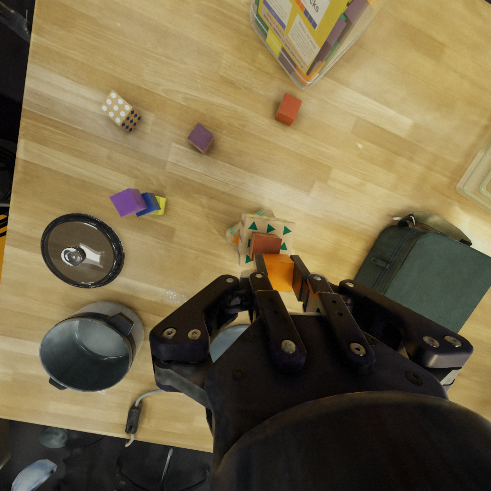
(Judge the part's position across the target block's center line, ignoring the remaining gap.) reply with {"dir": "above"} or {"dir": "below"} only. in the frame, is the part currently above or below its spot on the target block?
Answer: {"dir": "below"}
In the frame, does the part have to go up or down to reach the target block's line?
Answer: It has to go up in the frame.
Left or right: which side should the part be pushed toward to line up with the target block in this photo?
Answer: left
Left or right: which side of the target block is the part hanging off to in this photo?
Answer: right
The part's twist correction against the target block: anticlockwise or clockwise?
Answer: The twist correction is clockwise.
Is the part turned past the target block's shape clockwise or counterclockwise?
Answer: counterclockwise
